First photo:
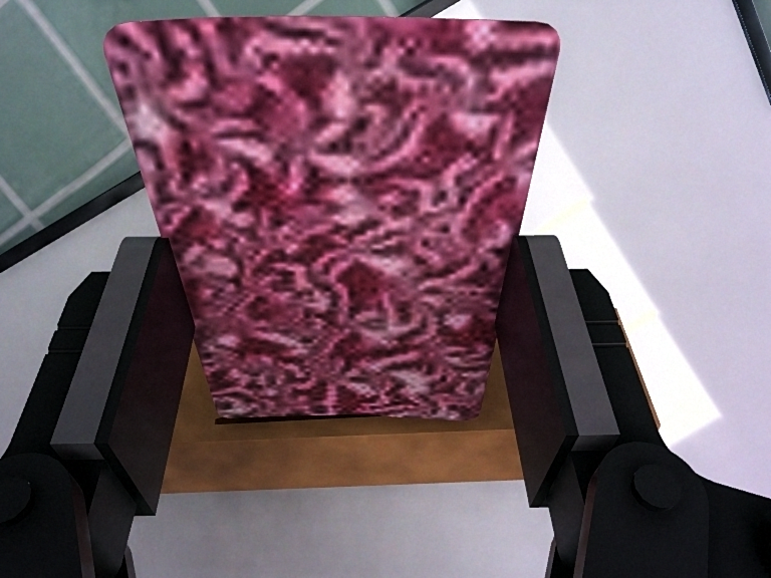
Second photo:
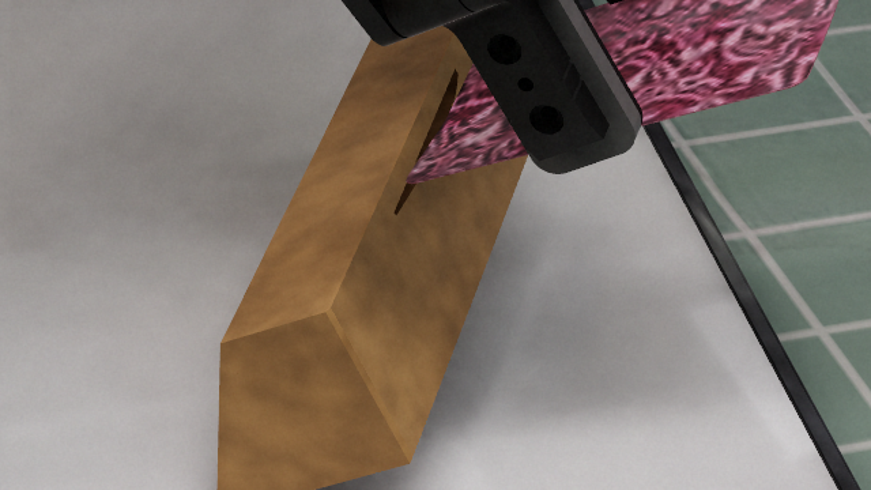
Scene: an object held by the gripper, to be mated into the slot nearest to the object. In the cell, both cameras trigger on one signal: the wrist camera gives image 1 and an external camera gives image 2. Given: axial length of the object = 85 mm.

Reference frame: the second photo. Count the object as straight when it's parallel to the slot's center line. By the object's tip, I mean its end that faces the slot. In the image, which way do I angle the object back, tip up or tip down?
Tip down
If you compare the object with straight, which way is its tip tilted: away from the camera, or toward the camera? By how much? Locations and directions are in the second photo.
Away from the camera, 4 degrees
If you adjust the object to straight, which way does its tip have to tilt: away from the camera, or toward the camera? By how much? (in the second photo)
Toward the camera, 4 degrees
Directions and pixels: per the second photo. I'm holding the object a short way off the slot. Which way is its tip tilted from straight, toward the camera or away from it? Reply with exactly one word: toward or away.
away
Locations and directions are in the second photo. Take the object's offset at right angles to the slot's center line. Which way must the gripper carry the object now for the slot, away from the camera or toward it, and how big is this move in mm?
Away from the camera, 5.7 mm.
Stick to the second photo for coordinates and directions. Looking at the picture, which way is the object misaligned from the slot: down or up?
Up
